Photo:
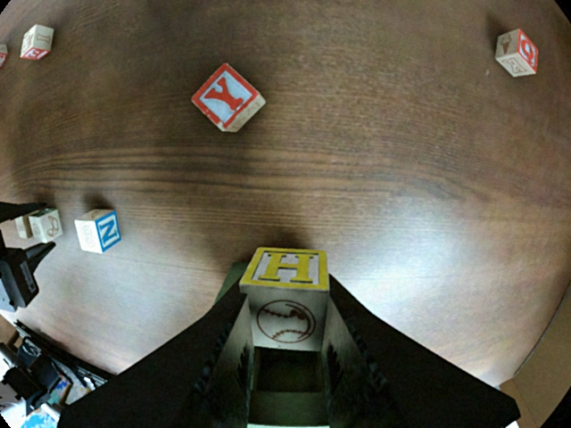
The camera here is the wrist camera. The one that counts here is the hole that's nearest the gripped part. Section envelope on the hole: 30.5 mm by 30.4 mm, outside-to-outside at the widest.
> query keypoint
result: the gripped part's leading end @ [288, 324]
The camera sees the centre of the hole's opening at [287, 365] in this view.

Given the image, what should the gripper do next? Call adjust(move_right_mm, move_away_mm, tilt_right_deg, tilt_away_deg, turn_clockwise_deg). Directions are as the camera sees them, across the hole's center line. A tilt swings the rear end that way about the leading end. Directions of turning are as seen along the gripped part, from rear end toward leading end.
adjust(-0.1, -7.8, 0, -1, -5)
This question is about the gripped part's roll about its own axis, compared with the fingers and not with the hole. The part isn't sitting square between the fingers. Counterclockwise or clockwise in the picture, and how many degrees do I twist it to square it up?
Counterclockwise, 8.0°
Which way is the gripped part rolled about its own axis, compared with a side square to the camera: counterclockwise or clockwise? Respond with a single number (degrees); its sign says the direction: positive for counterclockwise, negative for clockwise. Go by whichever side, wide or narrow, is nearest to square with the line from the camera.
-6.4
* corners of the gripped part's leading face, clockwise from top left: [261, 301], [322, 305], [322, 352], [246, 345]
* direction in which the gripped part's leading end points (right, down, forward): [0.00, 0.96, 0.30]
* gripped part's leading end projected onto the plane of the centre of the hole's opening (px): [287, 352]
